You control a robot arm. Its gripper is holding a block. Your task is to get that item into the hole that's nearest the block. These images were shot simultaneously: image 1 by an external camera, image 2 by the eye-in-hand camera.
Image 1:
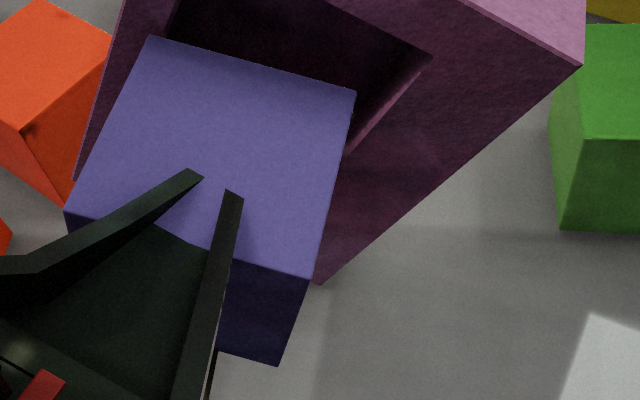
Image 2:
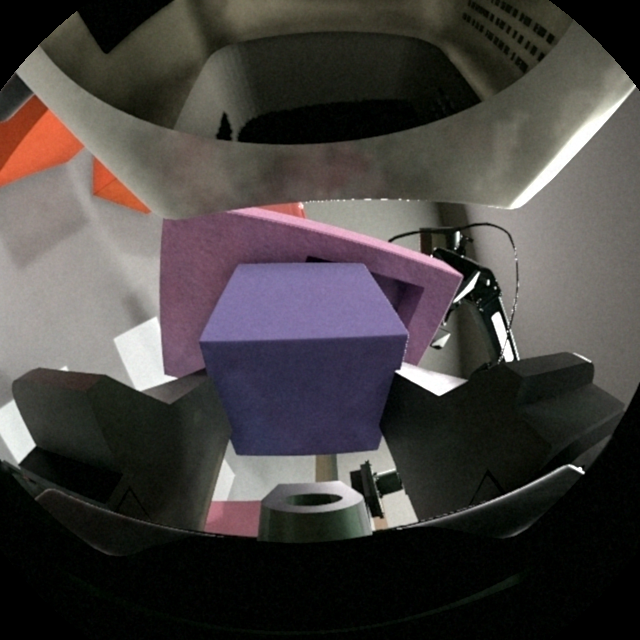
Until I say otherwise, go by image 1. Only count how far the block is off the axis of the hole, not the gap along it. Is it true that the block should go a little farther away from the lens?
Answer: No

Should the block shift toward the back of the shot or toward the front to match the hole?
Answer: Toward the front

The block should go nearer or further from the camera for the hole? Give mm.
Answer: Nearer, 26.2 mm.

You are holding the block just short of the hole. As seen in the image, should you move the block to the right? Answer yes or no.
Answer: Yes

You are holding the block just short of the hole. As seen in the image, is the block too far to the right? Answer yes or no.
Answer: No

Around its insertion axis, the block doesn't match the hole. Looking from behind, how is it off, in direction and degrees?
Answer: Counter-clockwise by 14°
